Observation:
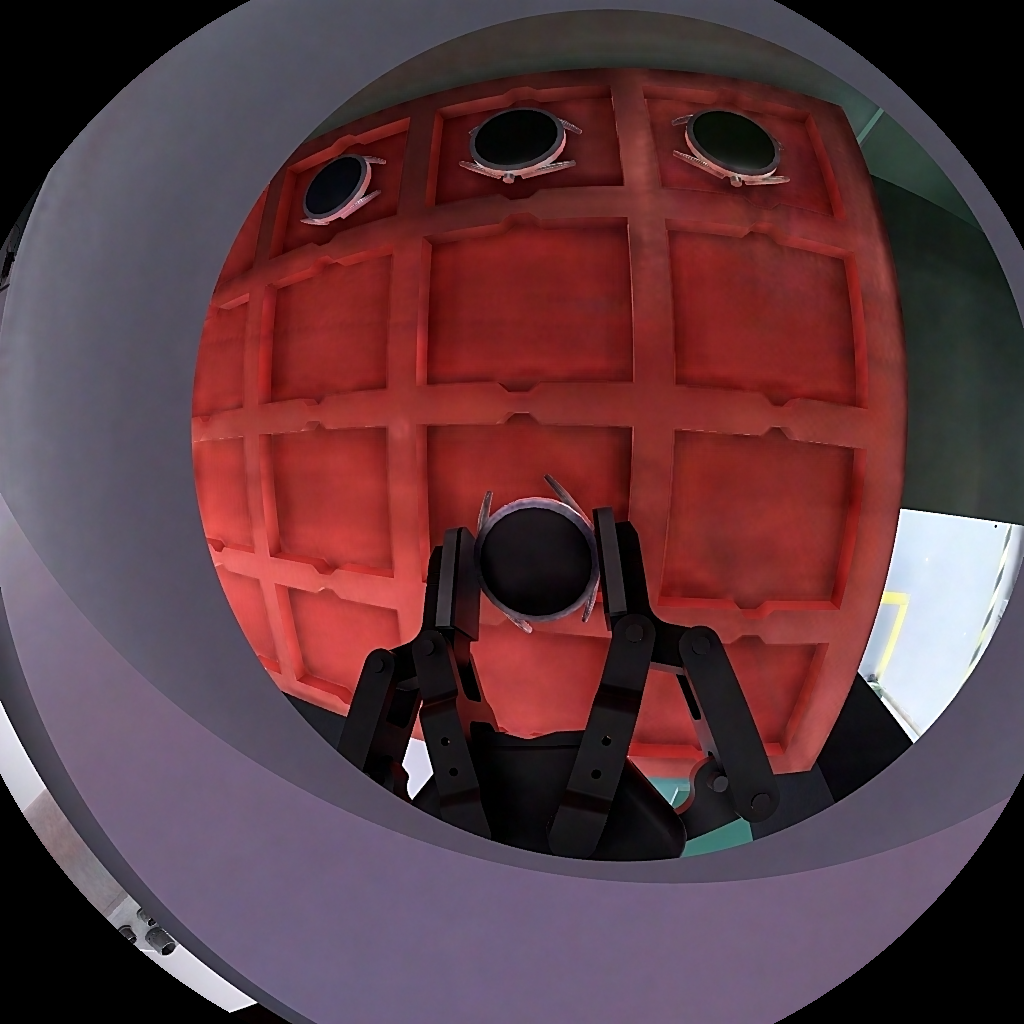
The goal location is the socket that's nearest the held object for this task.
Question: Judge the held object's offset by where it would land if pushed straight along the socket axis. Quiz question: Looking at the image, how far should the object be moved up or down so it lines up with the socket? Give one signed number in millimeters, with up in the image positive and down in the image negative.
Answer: +14 mm

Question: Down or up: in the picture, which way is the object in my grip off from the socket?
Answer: down

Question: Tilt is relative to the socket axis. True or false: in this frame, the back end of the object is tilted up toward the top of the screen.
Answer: True

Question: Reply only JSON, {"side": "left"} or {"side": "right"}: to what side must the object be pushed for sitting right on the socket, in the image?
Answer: {"side": "left"}

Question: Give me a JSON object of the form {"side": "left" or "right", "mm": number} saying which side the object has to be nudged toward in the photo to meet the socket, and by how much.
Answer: {"side": "left", "mm": 12}

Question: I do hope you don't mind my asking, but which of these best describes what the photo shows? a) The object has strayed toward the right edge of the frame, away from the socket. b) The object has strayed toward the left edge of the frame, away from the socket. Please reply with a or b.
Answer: a

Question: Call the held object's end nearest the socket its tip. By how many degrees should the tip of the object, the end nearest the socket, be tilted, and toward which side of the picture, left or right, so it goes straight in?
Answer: 3° to the right
